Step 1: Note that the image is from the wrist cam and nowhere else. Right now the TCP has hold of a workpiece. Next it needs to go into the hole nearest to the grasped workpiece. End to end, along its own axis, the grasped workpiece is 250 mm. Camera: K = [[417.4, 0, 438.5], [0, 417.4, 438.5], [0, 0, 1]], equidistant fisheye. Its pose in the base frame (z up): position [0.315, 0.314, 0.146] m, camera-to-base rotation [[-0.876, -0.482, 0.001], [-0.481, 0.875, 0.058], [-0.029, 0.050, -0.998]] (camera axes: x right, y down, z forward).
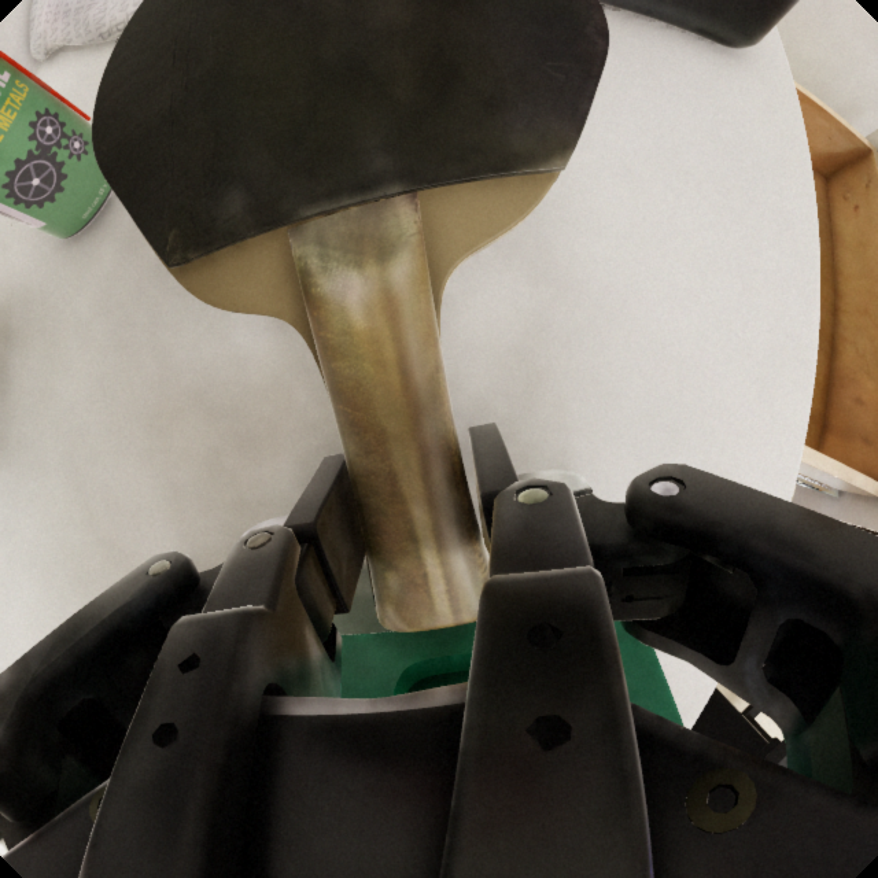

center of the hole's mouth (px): [458, 692]
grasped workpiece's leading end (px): [437, 607]
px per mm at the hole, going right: 3.9
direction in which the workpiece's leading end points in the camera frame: [0.18, 0.96, 0.22]
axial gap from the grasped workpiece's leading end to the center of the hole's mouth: 12.9 mm
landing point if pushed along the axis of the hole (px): [444, 632]
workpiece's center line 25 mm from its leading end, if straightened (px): [421, 545]

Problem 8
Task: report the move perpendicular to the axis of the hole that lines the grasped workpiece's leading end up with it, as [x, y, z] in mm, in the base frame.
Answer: [-7.8, 6.2, 17.3]

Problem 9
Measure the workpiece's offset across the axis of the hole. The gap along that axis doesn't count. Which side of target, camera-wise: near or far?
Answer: Far.

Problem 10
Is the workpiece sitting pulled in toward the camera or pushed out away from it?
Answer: Pushed out away from the camera, 20.0 mm.

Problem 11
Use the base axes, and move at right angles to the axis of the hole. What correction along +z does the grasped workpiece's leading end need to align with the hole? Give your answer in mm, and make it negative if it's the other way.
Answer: +17.3

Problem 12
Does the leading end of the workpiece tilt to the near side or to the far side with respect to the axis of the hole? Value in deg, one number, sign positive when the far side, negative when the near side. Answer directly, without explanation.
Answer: -19

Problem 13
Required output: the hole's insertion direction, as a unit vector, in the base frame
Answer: [-0.53, 0.69, -0.49]

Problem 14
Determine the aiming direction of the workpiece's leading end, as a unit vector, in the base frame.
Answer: [-0.62, 0.76, -0.18]
